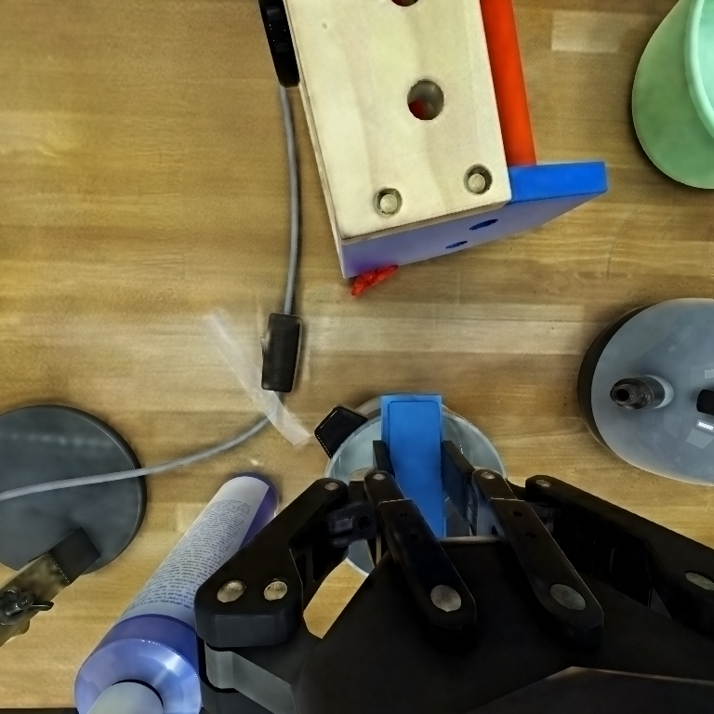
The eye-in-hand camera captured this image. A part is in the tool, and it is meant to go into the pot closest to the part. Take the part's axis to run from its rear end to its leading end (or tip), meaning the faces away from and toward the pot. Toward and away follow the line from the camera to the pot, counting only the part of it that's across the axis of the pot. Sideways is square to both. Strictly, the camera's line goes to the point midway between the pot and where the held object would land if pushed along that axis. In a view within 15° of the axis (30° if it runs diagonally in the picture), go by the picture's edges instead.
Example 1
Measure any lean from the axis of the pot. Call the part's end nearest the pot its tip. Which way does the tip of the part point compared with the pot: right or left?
Left

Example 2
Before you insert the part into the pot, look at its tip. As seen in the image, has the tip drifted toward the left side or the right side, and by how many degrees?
The left side, 4 degrees

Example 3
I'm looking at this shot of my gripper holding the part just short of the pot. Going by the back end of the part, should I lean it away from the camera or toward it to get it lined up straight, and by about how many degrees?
Away from the camera, 10°

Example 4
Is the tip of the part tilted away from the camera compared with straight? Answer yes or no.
yes

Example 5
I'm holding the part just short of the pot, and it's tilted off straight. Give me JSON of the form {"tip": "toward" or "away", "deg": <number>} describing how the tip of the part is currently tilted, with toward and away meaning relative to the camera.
{"tip": "away", "deg": 10}

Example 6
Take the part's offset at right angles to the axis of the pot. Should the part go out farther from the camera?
Yes
